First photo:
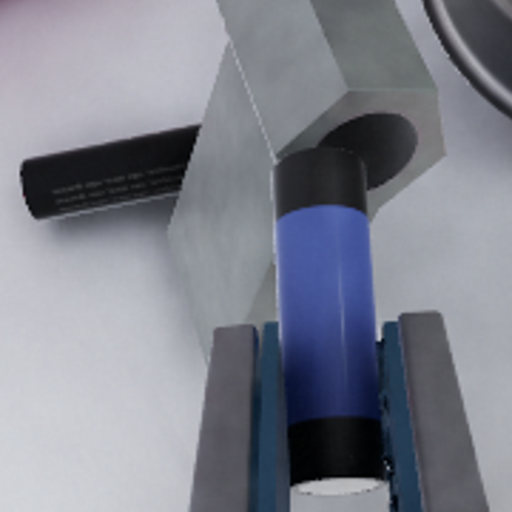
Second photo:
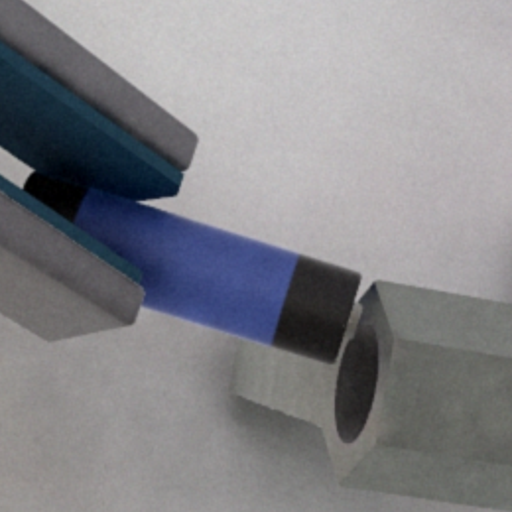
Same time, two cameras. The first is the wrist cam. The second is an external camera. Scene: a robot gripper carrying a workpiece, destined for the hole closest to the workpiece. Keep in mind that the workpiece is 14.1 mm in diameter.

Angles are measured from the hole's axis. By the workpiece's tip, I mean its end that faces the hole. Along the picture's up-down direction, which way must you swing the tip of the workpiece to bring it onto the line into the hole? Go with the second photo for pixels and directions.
Upward

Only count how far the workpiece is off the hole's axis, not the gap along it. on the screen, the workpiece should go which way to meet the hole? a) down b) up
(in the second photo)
a

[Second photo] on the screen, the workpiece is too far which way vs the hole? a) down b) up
b

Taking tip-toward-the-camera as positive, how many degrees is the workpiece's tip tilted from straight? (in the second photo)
18.5 degrees

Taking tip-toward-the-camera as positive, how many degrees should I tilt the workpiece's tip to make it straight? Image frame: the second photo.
-18.5 degrees
